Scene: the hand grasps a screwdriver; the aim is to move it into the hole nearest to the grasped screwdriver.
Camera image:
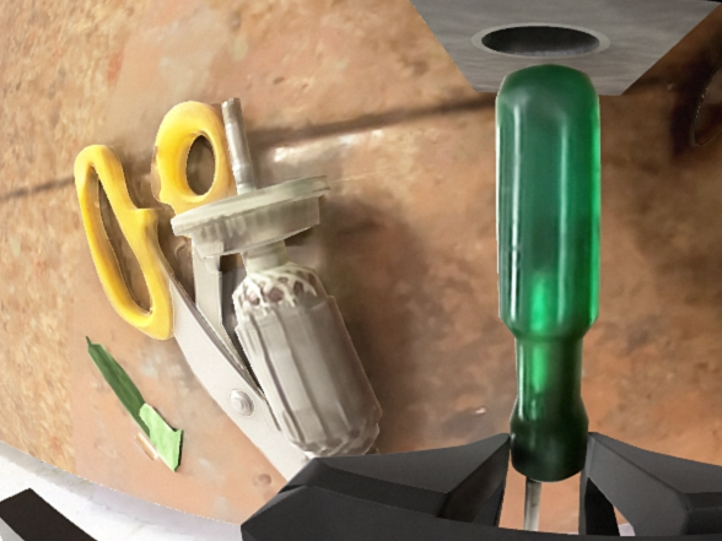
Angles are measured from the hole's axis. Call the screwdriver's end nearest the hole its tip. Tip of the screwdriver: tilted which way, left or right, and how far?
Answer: 1.7° to the left

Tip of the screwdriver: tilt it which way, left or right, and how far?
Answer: 1.7° to the right

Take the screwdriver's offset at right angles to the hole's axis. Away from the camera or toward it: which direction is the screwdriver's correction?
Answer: Toward the camera.

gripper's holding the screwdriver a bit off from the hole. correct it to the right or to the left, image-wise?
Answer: to the left

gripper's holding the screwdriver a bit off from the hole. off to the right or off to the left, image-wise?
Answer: to the right
